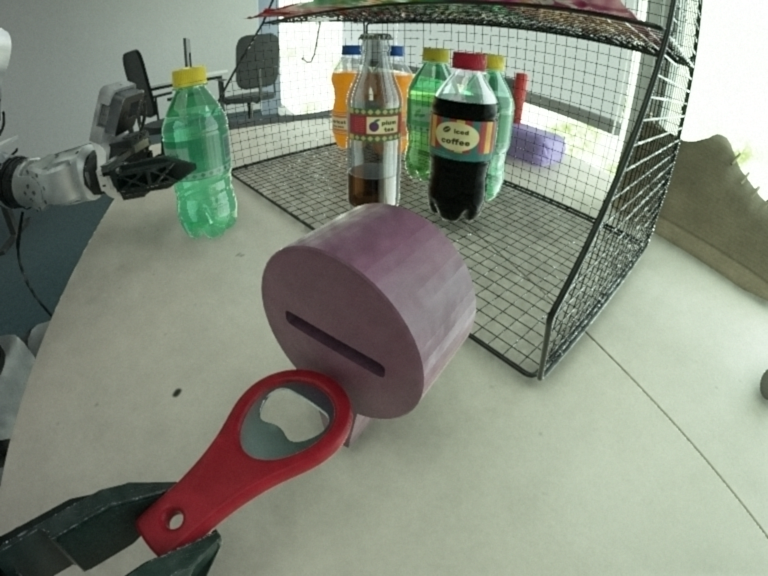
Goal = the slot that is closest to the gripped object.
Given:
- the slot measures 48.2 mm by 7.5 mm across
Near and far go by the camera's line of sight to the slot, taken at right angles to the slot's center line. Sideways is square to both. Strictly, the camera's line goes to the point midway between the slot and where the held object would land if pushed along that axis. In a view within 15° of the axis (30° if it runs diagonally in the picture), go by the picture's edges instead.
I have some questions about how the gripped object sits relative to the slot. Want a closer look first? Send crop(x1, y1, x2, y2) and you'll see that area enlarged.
crop(50, 146, 480, 576)
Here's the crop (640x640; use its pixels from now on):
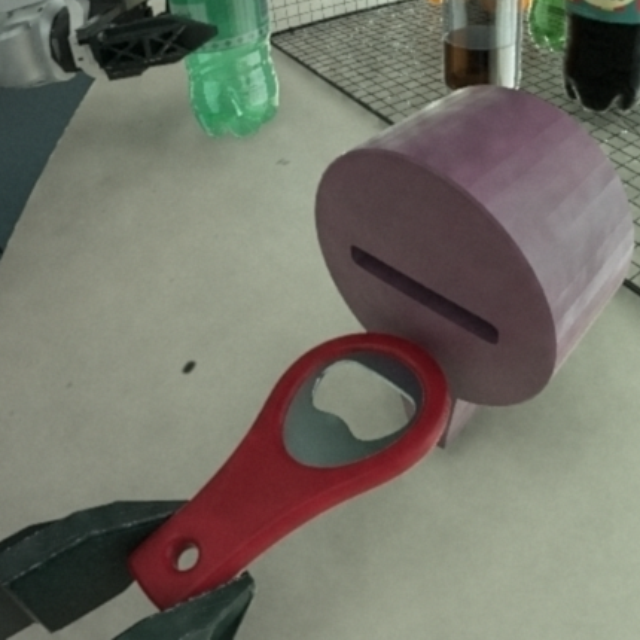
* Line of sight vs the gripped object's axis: 64°
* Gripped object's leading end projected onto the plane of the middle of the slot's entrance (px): (419, 345)
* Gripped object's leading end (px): (417, 347)
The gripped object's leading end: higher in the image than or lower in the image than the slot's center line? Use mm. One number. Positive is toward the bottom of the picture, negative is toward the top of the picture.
10
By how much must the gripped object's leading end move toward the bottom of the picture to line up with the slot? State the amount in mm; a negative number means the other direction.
-10
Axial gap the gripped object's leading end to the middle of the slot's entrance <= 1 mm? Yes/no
Yes
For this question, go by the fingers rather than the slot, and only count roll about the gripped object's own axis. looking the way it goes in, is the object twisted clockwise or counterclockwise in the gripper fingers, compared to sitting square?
counterclockwise
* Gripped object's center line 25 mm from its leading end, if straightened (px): (356, 405)
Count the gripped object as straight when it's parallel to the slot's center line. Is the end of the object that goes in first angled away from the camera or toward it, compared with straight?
toward
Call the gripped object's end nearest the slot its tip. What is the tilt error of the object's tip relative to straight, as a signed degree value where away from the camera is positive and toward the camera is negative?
-2°
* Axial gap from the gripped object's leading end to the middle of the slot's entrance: 1 mm
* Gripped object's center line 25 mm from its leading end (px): (355, 405)
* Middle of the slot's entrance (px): (418, 292)
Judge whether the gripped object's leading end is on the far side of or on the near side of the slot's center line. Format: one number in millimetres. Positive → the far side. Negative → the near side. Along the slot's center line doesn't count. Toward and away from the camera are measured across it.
19
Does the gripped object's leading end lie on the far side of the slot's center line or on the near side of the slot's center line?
Far side
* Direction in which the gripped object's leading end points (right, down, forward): [0.57, -0.49, 0.66]
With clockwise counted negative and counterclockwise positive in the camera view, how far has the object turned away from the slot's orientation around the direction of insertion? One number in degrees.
+6°
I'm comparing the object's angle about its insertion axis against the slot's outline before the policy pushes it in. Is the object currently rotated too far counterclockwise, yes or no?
Yes.
